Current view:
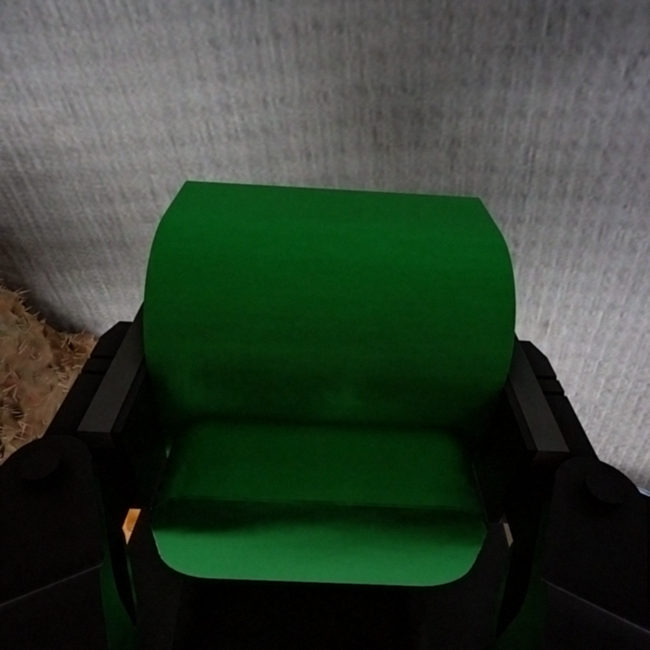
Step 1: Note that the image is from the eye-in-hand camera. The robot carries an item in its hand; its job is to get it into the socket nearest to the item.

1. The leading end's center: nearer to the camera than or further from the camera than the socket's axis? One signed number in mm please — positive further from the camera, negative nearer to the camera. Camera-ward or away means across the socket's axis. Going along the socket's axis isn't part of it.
+6
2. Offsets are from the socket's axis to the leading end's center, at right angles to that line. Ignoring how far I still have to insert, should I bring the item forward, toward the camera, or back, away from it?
I should bring it forward.
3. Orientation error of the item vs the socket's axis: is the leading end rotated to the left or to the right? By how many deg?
0.1° right
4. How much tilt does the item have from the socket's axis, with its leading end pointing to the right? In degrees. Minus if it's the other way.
+0.1
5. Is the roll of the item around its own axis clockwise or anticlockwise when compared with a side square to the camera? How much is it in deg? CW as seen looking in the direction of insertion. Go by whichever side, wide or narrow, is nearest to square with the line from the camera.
2.4° anticlockwise
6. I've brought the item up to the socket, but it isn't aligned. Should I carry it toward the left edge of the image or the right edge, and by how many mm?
The left edge, 1 mm
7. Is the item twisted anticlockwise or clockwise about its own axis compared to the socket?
anticlockwise
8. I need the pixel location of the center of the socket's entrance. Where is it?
[307, 558]
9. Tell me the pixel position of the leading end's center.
[317, 469]
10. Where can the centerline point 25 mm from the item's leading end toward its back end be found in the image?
[323, 396]
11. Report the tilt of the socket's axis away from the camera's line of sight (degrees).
26.3
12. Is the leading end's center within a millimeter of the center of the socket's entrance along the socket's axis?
no
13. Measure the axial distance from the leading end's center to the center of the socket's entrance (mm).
32
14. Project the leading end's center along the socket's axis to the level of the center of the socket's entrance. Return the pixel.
[312, 538]
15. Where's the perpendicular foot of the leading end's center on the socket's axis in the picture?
[312, 489]
